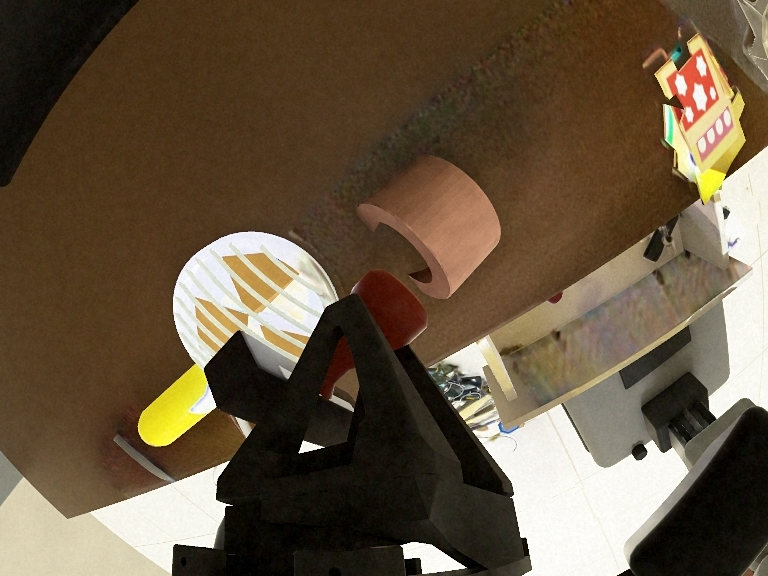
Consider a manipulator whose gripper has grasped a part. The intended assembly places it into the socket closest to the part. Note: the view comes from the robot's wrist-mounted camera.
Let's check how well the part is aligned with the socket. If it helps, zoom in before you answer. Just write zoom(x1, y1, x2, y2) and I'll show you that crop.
zoom(280, 190, 540, 450)
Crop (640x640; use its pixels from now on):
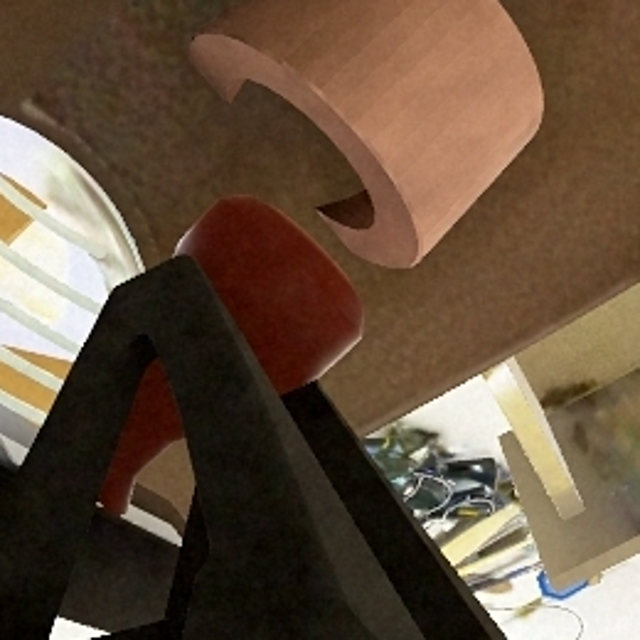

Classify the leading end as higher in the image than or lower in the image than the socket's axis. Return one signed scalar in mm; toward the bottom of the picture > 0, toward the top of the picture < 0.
12.1

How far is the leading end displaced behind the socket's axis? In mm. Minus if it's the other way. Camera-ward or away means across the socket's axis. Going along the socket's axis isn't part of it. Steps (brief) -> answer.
Leading end at (311, 246), socket at (298, 156)
Gap along the axis ≈ 11.4 mm
Pushed straight in, it lands at (359, 197)
Its miss has a component of 13.5 px toward the viewer
Scale that way ≈ 1.9 px/mm
Offset = 13.5 / 1.9 = 7.1 mm
Answer: -7.1

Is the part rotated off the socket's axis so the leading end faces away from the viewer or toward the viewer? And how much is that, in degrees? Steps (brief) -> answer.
If it were straight, the part would be seen about 75° from end-on
It's seen about 84° from end-on
Its tail end leans 84 - 75 = 9° away from the viewer, so its leading end points toward the viewer
Answer: 9° toward

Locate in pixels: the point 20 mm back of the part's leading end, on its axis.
(223, 335)

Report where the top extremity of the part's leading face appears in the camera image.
(253, 188)

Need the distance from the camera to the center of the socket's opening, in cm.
15.9 cm

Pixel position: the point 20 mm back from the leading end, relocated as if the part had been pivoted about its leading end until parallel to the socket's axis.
(224, 334)

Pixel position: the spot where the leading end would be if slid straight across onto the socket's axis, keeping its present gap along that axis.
(252, 201)
